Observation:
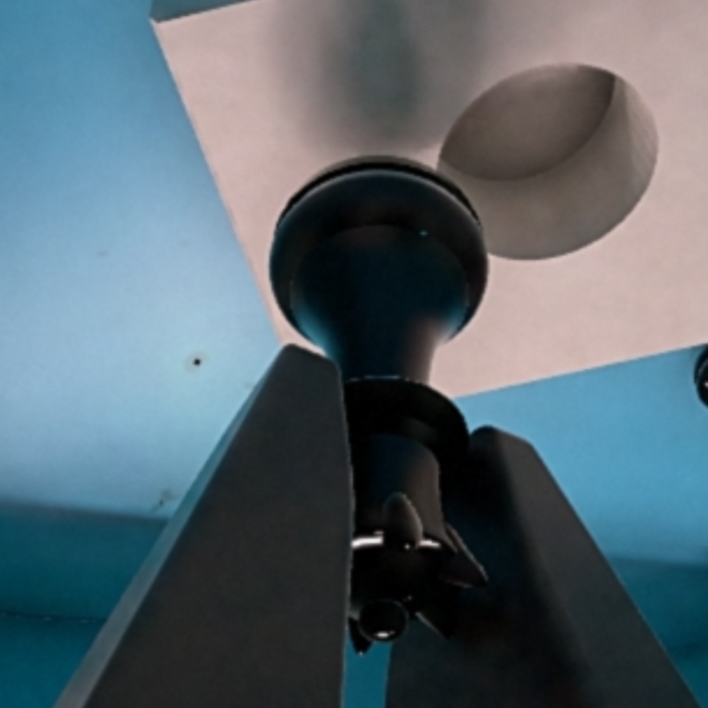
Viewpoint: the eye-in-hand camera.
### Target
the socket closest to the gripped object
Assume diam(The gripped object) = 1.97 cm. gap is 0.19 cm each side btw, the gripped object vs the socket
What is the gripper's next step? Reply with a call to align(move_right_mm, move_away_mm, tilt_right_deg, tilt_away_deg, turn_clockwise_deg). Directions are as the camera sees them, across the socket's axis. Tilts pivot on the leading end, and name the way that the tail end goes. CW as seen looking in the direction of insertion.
align(17.8, 6.3, 5, 2, 0)
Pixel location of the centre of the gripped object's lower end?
(378, 241)
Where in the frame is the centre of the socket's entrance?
(547, 170)
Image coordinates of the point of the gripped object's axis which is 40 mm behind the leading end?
(383, 619)
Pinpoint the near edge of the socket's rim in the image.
(526, 69)
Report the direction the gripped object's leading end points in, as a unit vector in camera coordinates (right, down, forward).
[-0.02, -0.70, 0.71]
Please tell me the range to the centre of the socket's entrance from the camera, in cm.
10.1 cm
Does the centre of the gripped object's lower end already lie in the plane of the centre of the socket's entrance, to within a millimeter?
No
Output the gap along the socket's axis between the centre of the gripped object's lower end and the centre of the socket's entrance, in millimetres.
12 mm
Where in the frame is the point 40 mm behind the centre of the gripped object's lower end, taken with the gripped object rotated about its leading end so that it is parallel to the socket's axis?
(437, 617)
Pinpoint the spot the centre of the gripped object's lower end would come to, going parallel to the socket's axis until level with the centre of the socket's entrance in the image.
(367, 171)
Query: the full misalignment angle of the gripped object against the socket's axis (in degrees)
4.9°
